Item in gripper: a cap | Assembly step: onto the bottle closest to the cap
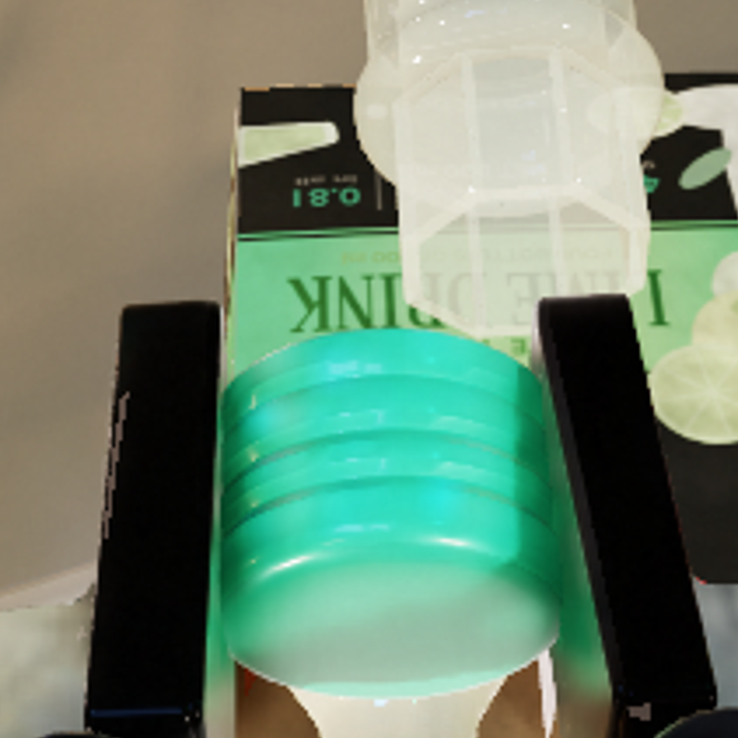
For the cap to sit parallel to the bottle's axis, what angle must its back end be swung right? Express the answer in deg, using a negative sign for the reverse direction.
+0.3
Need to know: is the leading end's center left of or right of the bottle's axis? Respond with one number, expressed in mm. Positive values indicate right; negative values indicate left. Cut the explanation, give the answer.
-11.5
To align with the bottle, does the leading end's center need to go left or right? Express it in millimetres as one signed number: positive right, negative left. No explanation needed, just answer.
+11.5
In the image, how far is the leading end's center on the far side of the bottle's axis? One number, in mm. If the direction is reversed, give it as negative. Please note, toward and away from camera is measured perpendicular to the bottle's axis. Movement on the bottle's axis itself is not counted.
+0.7
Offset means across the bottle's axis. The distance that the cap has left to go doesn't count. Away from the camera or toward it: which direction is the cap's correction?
Toward the camera.
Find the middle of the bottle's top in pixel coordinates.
(523, 264)
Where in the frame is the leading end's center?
(381, 417)
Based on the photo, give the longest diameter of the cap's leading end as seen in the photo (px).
346
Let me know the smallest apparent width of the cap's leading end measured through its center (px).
181
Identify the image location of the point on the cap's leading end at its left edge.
(210, 427)
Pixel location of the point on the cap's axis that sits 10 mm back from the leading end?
(386, 537)
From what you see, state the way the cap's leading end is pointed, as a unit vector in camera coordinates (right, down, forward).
[-0.01, -0.82, 0.58]
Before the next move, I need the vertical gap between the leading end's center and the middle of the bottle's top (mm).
12.7
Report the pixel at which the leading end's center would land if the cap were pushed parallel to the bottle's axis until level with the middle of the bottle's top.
(376, 280)
